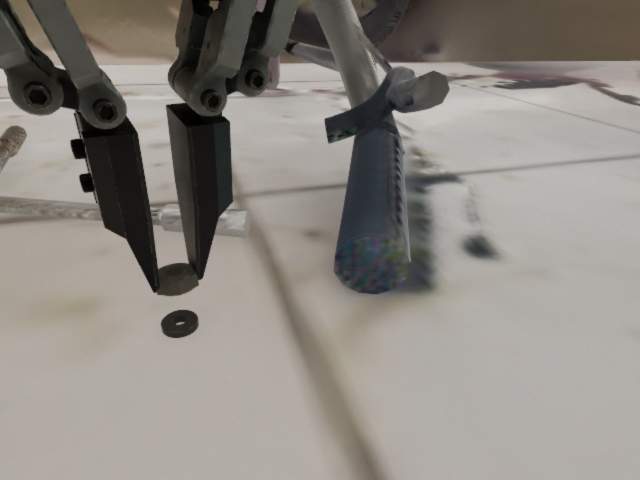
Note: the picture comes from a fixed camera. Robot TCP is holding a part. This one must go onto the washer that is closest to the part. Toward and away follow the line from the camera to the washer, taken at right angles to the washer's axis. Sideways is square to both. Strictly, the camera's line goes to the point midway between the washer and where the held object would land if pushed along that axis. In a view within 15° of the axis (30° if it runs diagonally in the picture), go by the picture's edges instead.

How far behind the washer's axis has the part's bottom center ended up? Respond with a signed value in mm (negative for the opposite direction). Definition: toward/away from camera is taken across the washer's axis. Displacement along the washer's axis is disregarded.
2.9
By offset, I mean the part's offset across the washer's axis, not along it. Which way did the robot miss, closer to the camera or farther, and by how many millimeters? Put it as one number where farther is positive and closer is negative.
+2.9 mm
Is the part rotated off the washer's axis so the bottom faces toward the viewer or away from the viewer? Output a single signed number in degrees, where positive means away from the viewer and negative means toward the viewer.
-7
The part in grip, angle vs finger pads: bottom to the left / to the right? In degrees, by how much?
0 degrees
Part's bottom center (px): [177, 287]
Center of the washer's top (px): [179, 320]
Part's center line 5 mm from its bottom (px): [174, 274]
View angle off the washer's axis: 52 degrees
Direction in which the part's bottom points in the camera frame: [0.04, 0.92, 0.38]
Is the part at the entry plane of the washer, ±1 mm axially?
No
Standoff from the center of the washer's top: 12.4 mm
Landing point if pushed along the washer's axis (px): [181, 314]
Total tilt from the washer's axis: 7 degrees
